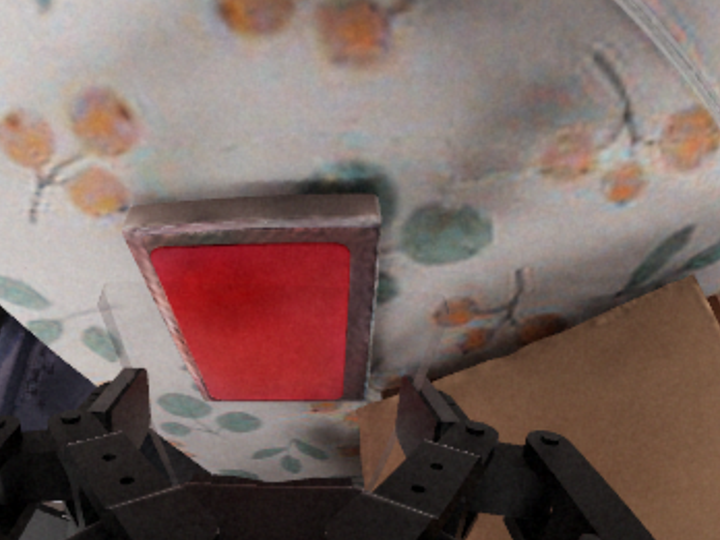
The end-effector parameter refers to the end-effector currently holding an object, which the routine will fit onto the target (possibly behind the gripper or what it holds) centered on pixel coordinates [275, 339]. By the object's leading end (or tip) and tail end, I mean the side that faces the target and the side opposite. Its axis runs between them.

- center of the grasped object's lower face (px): (276, 421)
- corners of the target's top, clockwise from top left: (135, 238), (389, 228), (361, 403), (209, 403)
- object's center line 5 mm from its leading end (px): (275, 434)
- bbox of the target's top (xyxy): [135, 228, 389, 403]
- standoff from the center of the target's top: 41 mm
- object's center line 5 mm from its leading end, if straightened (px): (275, 434)
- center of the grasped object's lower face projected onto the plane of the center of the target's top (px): (280, 318)

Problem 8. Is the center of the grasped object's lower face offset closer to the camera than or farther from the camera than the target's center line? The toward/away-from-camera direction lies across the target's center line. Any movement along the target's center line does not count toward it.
closer

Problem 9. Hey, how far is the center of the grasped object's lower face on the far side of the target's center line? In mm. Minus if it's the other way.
-14

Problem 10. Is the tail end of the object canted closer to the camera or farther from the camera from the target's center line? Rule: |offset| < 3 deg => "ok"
closer

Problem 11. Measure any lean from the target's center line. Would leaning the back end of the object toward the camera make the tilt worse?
Yes

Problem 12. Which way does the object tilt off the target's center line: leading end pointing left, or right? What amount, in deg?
1 deg left

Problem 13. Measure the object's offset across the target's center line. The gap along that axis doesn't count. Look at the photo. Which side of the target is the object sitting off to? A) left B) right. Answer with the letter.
B

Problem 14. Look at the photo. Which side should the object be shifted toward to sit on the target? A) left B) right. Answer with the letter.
A

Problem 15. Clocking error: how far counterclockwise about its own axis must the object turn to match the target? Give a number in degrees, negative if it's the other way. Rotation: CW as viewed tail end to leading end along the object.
6

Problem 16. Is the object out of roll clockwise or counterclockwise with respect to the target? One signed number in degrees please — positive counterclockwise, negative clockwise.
-6
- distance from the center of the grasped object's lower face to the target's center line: 15 mm
